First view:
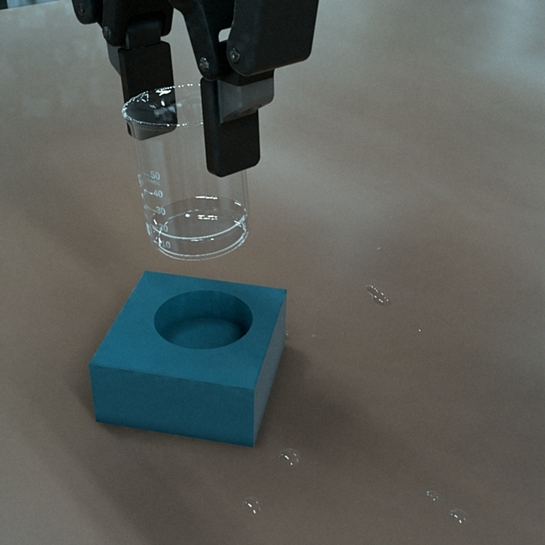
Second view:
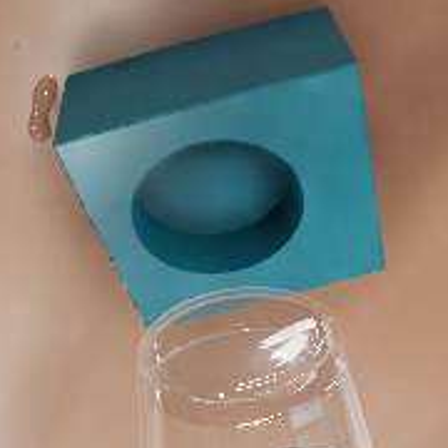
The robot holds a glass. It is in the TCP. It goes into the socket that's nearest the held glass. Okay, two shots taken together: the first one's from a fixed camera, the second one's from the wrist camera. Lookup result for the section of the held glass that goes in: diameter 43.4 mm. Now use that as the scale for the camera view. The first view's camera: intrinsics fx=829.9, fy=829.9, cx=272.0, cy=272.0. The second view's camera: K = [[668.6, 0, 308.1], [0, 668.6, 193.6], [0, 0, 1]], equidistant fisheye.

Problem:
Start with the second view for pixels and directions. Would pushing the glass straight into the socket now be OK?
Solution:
No. Tilt the glass's rear end 6 deg towards the camera, pivoting on its leading end. Then slide it straight in.
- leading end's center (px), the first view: [201, 240]
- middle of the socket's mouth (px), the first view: [203, 318]
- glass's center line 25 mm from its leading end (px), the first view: [194, 186]
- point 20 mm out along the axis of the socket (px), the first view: [202, 281]
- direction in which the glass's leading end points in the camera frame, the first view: [0.07, 0.86, 0.50]
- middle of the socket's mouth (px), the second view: [218, 212]
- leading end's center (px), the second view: [238, 339]
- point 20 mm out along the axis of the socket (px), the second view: [226, 268]
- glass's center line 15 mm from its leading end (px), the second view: [247, 401]
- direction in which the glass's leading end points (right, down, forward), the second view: [-0.18, -0.71, 0.68]
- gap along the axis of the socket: 41.3 mm
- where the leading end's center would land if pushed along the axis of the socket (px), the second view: [218, 212]
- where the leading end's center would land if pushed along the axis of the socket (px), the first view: [203, 318]
